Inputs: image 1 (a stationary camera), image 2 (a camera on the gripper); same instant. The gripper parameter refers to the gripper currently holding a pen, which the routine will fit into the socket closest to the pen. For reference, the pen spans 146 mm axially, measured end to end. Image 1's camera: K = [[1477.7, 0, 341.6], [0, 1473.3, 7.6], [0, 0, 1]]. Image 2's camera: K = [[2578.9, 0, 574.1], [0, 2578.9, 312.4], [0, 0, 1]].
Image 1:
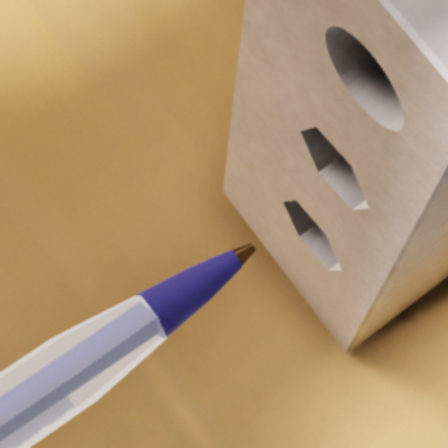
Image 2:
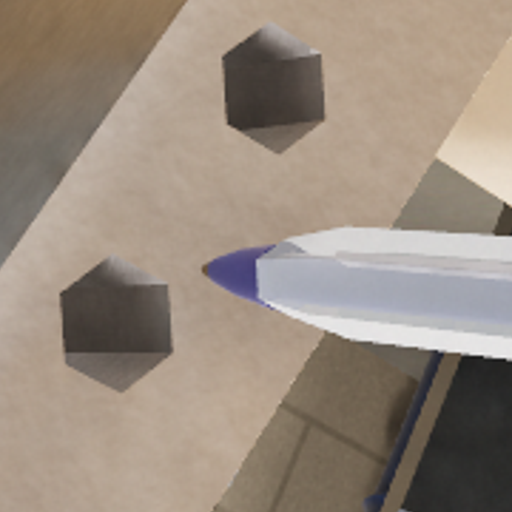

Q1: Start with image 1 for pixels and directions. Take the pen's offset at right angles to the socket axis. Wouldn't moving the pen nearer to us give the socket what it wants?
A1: Yes

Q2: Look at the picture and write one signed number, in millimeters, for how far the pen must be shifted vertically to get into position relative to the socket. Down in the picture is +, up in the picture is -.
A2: -1.7 mm

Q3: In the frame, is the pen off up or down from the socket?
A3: down

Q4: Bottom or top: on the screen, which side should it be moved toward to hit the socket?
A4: top

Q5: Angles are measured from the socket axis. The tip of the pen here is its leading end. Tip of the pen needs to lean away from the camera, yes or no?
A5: No

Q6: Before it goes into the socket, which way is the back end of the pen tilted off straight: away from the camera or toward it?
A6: The back end is tilted 4° toward the camera.

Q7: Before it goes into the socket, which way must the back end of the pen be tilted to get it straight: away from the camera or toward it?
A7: The back end must be tilted 4° away from the camera.
